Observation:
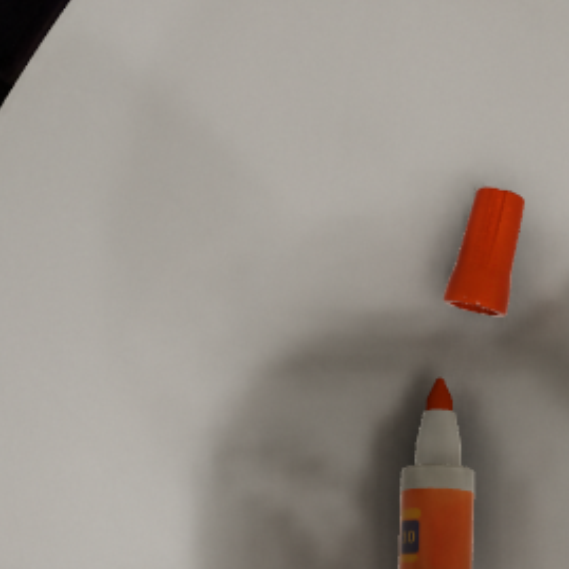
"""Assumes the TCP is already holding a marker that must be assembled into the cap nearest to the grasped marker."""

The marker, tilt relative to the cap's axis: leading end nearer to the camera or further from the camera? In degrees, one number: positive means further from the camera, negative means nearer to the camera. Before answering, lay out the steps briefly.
If it were straight, the marker would be seen about 88° from end-on
It's seen about 73° from end-on
Its back end leans 88 - 73 = 15° nearer to the camera, so its leading end points further from the camera
=> 15
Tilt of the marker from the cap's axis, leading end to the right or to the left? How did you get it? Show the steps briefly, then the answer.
Leading end at (440, 377)
30 mm back along its center line: (437, 506)
If it were straight, that would be at (410, 503)
The difference has a component of 26.9 px to the right
At about 4.4 px/mm, that's 26.9 / 4.4 = 6.1 mm
Its back end leans asin(6.1 / 30) = 12° that way, so its leading end points to the left
=> Left
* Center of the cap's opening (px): (474, 308)
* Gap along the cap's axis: 17.0 mm
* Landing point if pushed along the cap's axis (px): (456, 305)
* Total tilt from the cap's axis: 19°
